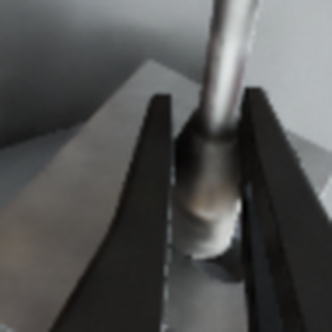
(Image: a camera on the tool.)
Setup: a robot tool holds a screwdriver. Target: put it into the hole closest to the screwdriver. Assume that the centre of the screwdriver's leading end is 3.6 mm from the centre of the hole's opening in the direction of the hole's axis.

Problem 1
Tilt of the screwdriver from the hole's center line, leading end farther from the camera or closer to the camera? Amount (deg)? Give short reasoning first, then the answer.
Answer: If it were straight, the screwdriver would be seen about 42° from end-on
It's seen about 21° from end-on
Its tail end leans 42 - 21 = 21° closer to the camera, so its leading end points farther from the camera
Final answer: farther, 21 degrees
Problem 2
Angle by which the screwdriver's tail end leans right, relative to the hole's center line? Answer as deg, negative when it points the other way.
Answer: -3
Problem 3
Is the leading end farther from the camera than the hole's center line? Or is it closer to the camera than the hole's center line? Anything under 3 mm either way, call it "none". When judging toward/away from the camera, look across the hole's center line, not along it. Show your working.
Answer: Leading end at [195, 227], hole at [219, 254]
Gap along the axis ≈ 3.6 mm
Pushed straight in, it lands at [192, 239]
Its miss has a component of 4.2 px farther from the camera
Scale that way ≈ 3.74 px/mm
Offset = 4.2 / 3.74 = 1.1 mm
Final answer: none
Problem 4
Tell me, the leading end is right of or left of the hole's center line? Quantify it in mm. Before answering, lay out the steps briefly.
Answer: Leading end at [195, 227], hole at [219, 254]
Gap along the axis ≈ 3.6 mm
Pushed straight in, it lands at [192, 239]
Its miss has a component of 31.5 px left
Scale that way ≈ 4.85 px/mm
Offset = 31.5 / 4.85 = 6.5 mm
Final answer: left, 6.5 mm
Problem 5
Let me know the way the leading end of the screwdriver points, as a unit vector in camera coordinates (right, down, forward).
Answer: [-0.08, 0.53, 0.84]
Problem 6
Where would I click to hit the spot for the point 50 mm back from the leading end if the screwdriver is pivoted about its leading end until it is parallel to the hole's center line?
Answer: [262, 41]
